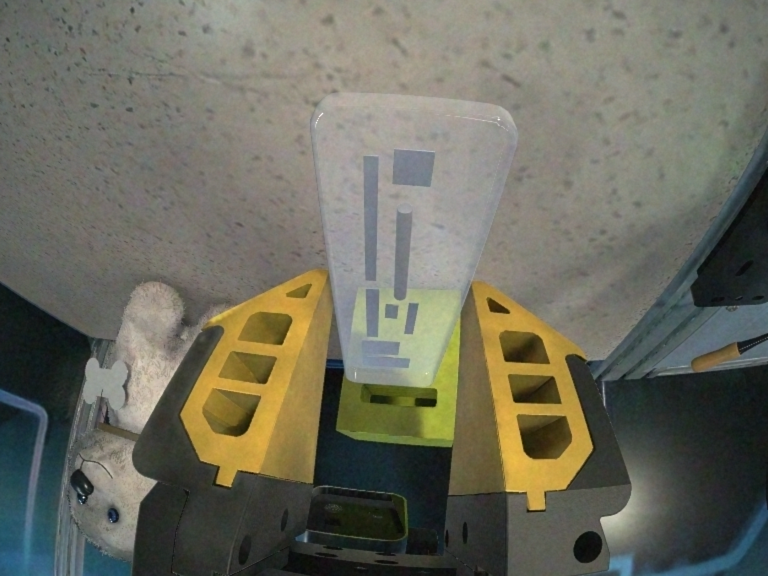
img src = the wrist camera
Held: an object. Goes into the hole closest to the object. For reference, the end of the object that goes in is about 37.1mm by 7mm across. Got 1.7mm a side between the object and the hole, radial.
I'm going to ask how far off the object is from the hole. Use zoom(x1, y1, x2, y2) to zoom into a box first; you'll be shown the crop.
zoom(150, 100, 550, 500)
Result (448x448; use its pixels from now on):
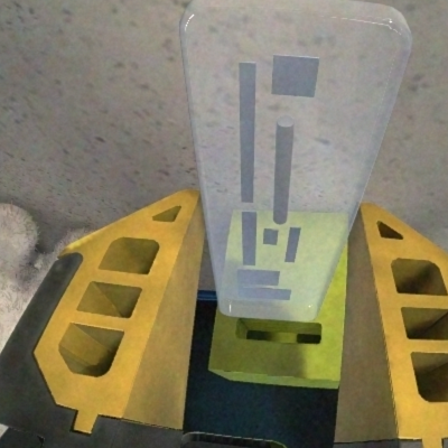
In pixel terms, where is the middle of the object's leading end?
(268, 312)
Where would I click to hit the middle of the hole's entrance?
(278, 331)
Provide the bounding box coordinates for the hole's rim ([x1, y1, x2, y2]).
[234, 317, 322, 344]
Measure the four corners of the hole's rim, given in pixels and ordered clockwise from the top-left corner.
(237, 317), (322, 323), (320, 344), (234, 338)
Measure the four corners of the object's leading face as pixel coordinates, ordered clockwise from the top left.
(225, 300), (312, 306), (311, 323), (223, 317)
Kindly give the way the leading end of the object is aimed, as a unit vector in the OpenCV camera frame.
[-0.02, 0.57, 0.82]
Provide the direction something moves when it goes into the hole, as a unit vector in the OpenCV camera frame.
[0.14, 0.47, 0.87]
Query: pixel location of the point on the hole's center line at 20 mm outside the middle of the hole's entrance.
(273, 321)
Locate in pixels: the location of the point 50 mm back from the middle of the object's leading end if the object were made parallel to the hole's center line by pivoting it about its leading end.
(246, 266)
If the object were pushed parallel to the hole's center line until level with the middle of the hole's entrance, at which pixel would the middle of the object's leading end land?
(277, 331)
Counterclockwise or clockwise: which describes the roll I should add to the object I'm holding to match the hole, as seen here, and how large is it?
Clockwise, 2.8°.
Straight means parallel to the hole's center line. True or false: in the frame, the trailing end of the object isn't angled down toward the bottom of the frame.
True
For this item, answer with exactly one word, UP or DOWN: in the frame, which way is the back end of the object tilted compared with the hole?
UP
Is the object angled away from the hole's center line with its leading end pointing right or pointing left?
left
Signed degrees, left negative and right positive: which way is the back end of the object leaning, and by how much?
+9.0°
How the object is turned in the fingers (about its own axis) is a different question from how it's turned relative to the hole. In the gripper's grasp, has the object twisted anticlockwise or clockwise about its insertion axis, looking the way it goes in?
Anticlockwise
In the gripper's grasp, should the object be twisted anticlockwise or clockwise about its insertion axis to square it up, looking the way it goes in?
Clockwise
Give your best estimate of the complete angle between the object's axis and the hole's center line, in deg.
11.1°
